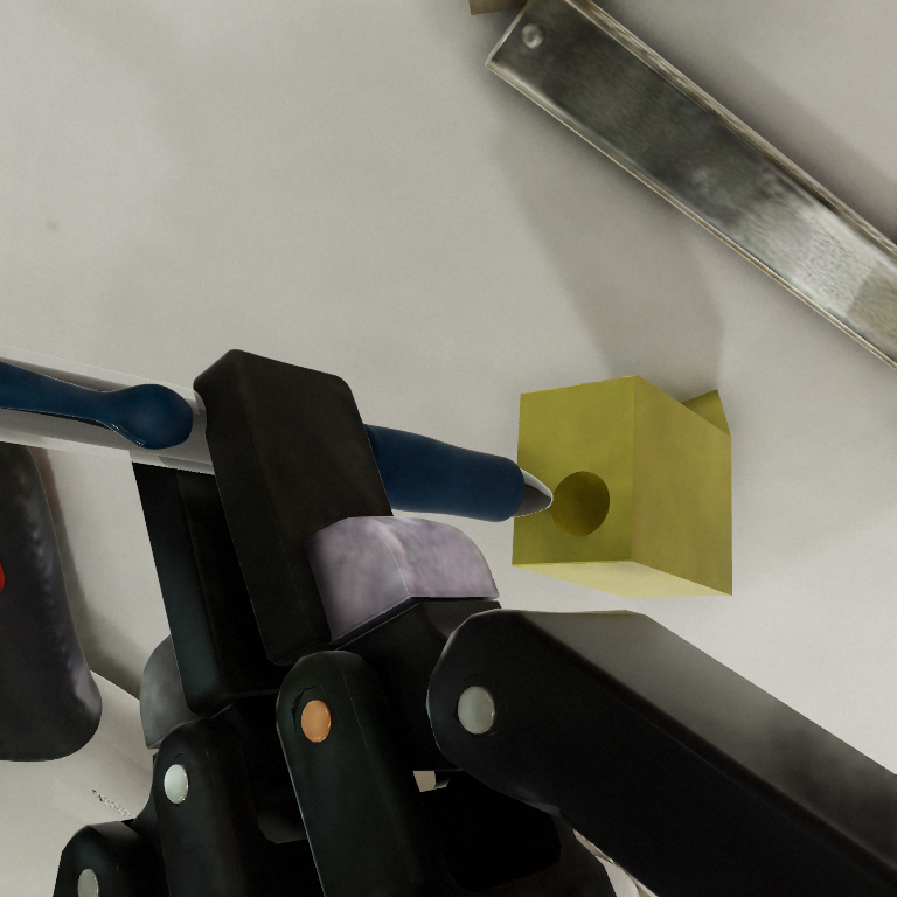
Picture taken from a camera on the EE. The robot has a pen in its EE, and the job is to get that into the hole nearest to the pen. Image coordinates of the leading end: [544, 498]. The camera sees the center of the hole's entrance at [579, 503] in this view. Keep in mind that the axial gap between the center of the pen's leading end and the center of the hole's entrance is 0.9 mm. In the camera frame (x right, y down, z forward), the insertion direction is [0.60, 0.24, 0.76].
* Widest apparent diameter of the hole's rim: 67 px
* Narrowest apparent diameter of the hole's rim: 57 px
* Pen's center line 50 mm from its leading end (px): [365, 462]
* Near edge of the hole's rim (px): [607, 514]
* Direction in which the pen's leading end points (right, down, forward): [0.59, 0.14, 0.79]
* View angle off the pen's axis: 31.7°
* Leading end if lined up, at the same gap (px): [577, 502]
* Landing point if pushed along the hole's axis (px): [546, 499]
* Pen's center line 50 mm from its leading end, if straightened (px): [364, 428]
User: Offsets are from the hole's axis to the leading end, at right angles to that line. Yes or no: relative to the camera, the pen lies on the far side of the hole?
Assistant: Yes
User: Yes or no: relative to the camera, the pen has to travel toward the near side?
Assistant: Yes
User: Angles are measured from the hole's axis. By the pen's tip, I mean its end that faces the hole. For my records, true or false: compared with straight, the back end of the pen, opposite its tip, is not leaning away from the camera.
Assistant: True
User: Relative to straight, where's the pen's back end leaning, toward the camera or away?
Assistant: It's leaning toward the camera.
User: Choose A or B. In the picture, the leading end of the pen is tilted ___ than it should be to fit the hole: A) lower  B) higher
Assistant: B
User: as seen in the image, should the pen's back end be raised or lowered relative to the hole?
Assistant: it should be raised.
